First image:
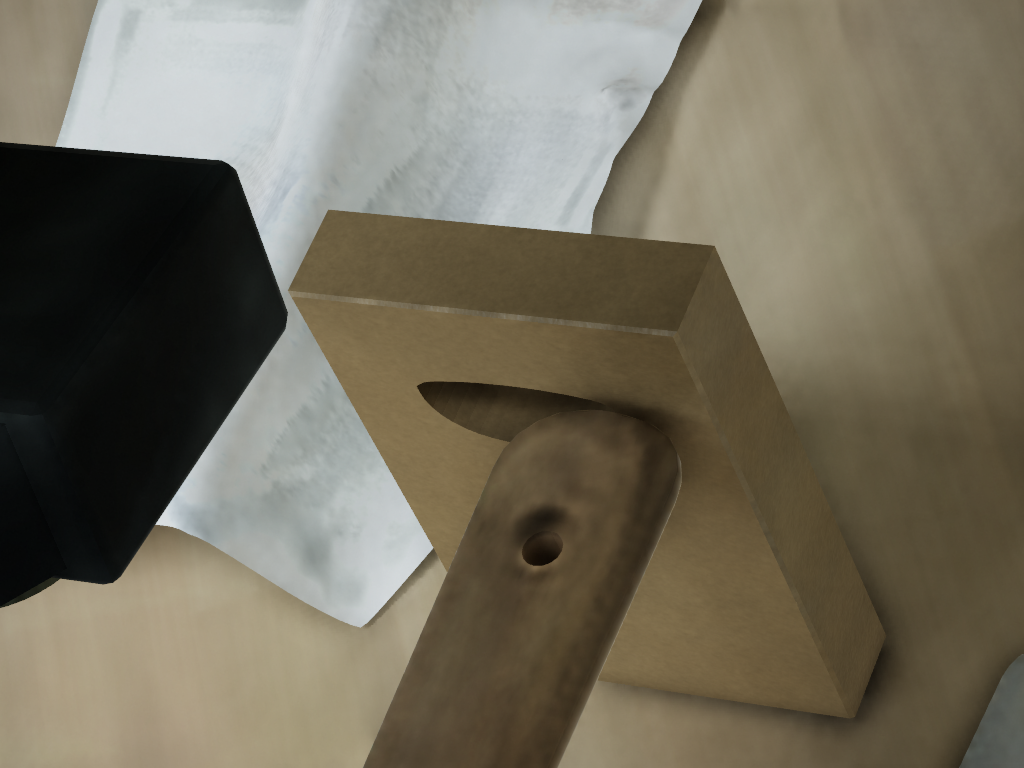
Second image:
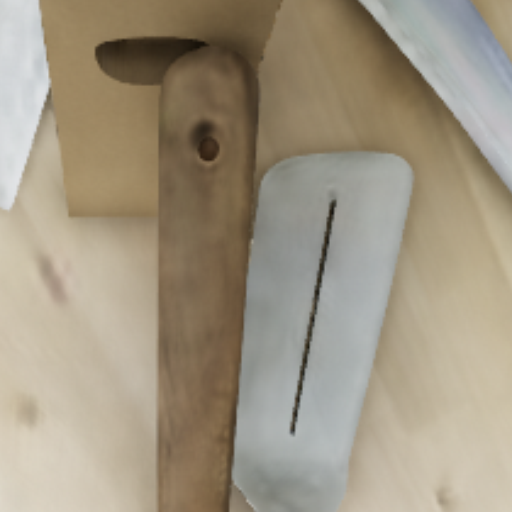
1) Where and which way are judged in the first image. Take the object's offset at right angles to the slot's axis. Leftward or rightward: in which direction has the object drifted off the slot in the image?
Rightward
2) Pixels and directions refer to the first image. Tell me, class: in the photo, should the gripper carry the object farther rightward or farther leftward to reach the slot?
It should carry it farther leftward.
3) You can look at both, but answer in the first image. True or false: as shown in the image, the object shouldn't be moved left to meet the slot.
False
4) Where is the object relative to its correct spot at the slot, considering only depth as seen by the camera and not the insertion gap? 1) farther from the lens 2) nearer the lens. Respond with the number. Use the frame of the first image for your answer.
2
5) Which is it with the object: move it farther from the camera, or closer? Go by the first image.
Move it farther from the camera, 10 mm.
